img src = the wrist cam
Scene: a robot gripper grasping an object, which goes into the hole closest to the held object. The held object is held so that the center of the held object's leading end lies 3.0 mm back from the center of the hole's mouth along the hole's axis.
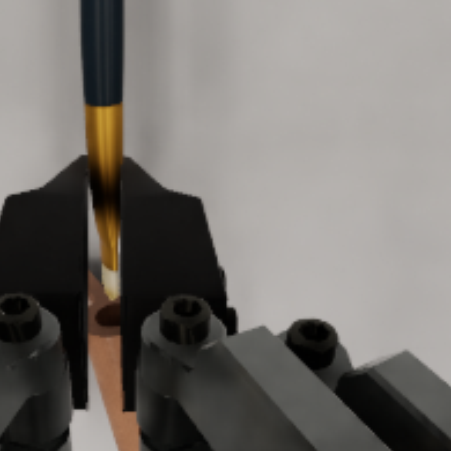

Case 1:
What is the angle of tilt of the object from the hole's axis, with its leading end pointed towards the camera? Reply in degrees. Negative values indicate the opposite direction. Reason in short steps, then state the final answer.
If it were straight, the object would be seen about 56° from end-on
It's seen about 56° from end-on
Its tail end leans 56 - 56 = 0°
So: 0

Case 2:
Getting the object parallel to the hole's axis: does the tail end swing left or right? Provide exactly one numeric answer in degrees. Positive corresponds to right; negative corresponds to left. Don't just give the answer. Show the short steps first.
Leading end at (111, 299)
50 mm back along its center line: (103, 71)
If it were straight, that would be at (63, 76)
The difference has a component of 39.6 px right
At about 5.43 px/mm, that's 39.6 / 5.43 = 7.3 mm
Its tail end leans asin(7.3 / 50) = 8° that way, so its leading end points left
So: -8

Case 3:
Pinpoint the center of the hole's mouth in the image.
(113, 314)

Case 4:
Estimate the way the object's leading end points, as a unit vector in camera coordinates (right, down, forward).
[-0.02, 0.89, 0.46]

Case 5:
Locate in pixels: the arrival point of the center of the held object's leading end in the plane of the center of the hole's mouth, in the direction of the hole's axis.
(114, 310)
